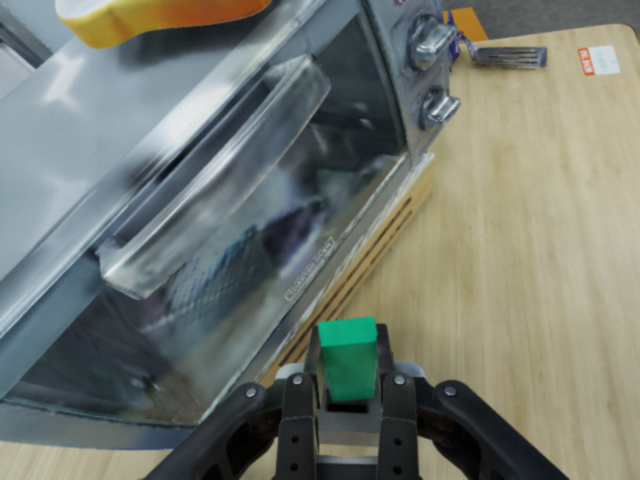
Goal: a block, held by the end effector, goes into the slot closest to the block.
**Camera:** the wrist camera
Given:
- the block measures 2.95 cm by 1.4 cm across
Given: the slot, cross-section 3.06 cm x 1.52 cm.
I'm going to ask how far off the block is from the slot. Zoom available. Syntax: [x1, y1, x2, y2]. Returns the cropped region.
[250, 280, 400, 430]
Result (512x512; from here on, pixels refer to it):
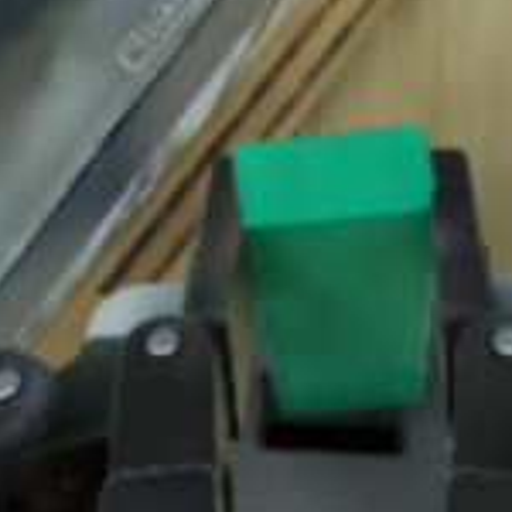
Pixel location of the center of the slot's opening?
[331, 411]
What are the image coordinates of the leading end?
[347, 374]
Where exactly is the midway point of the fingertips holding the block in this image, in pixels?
[341, 201]
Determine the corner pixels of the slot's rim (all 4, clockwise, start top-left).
[258, 369], [404, 376], [407, 456], [254, 448]
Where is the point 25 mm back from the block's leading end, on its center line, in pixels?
[344, 331]
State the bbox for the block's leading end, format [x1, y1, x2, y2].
[273, 333, 423, 418]
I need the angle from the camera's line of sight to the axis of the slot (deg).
16°
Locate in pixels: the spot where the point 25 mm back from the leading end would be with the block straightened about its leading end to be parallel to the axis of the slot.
[348, 332]
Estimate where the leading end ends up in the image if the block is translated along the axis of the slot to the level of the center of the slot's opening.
[347, 377]
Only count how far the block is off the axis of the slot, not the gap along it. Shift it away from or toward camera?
Toward
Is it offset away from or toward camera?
Away
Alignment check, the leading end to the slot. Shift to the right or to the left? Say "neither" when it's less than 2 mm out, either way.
left
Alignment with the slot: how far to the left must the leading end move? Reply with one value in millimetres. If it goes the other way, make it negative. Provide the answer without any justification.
3.3
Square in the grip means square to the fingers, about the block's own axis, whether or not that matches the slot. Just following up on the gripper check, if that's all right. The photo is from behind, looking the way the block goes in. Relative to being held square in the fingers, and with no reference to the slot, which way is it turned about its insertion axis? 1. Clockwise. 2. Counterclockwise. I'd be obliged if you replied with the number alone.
2
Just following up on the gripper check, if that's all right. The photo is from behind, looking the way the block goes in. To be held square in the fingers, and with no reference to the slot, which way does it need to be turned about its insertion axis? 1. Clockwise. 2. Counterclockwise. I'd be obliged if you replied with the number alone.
1
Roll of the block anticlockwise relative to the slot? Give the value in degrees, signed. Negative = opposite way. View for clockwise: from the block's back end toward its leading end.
7
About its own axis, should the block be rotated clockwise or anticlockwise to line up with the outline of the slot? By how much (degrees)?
clockwise, 7°
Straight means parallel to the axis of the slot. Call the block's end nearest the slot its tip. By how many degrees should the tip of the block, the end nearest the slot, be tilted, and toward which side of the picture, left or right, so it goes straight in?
2° to the left
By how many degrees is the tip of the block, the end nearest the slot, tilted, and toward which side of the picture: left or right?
2° to the right
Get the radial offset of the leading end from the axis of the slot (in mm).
7.7 mm
